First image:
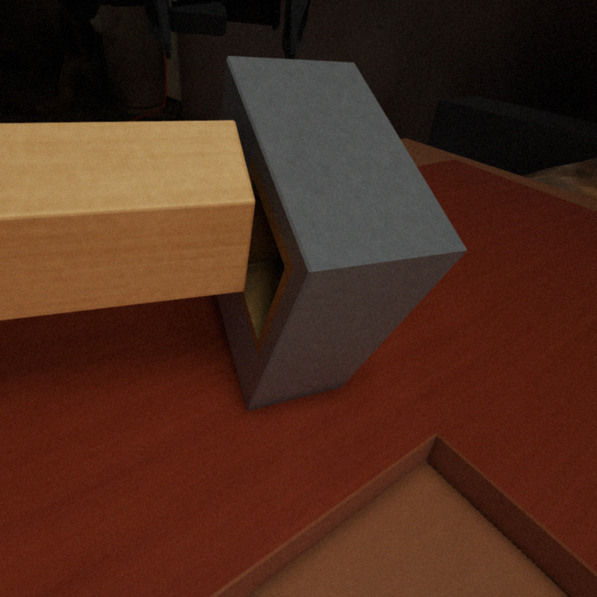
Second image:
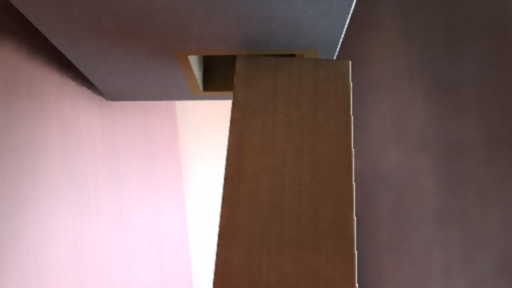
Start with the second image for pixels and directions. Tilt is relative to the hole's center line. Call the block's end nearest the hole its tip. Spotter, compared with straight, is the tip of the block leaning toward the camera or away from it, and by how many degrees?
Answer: Away from the camera, 4.2°

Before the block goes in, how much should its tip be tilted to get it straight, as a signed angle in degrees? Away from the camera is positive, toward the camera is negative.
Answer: -4.2°

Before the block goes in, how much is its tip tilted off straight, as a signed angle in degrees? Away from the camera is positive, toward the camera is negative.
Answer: +4.2°

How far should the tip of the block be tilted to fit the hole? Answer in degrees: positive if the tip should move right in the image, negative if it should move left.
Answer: -3.9°

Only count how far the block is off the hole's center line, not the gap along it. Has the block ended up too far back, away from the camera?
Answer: No

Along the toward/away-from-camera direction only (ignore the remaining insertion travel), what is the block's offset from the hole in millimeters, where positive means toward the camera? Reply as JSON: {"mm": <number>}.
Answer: {"mm": 7}

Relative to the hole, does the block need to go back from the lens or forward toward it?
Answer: Back from the lens, 7 mm.

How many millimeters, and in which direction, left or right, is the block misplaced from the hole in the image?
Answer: 16 mm, right

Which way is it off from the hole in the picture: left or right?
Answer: Right
